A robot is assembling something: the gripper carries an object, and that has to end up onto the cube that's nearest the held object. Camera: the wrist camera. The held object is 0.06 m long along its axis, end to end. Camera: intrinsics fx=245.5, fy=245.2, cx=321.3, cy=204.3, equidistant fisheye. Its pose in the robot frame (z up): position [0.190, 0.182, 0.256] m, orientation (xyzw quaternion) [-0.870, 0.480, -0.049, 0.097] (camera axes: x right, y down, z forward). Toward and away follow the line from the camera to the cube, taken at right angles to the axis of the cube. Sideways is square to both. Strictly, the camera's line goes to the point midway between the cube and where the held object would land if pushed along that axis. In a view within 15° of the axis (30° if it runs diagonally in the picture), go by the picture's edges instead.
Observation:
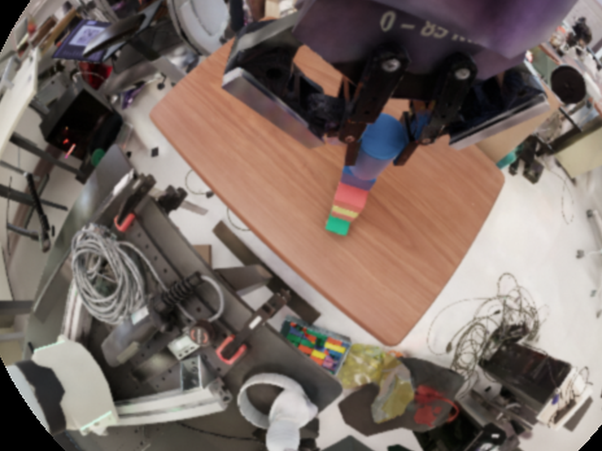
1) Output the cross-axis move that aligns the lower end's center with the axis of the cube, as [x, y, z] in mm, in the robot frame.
[2.9, 2.8, 0.0]
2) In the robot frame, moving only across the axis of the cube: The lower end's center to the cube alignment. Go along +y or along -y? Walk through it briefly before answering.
Move right ≈ -2.3 mm, along [0.15, -0.99, 0.00]
Move farther from the camera ≈ 3.2 mm, along [0.99, 0.15, 0.00]
y: -2.3 × -0.99 + 3.2 × 0.15 = 2.8 mm
Answer: +y
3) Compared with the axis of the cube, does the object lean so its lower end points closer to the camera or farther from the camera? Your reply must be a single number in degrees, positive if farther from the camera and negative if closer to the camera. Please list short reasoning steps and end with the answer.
If it were straight, the object would be seen about 24° from end-on
It's seen about 18° from end-on
Its top leans 24 - 18 = 6° closer to the camera, so its lower end points farther from the camera
Answer: 6
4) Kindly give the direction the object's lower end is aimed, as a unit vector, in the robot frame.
[0.11, 0.06, -0.99]
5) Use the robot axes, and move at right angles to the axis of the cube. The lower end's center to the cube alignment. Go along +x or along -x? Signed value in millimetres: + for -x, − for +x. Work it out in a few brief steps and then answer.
Move right ≈ -2.3 mm, along [0.15, -0.99, 0.00]
Move farther from the camera ≈ 3.2 mm, along [0.99, 0.15, 0.00]
x: -2.3 × 0.15 + 3.2 × 0.99 = 2.8 mm
Answer: -2.8
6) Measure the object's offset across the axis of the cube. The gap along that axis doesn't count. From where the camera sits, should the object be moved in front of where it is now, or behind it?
behind
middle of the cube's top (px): [363, 161]
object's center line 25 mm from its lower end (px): [371, 153]
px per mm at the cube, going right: 1.2
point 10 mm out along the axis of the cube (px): [365, 156]
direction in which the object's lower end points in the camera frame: [0.02, 0.09, 1.00]
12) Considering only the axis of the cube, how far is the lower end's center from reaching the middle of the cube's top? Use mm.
Hard to tell from this far: about 0 to 21 mm. A closer look would help.
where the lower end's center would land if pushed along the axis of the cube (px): [364, 165]
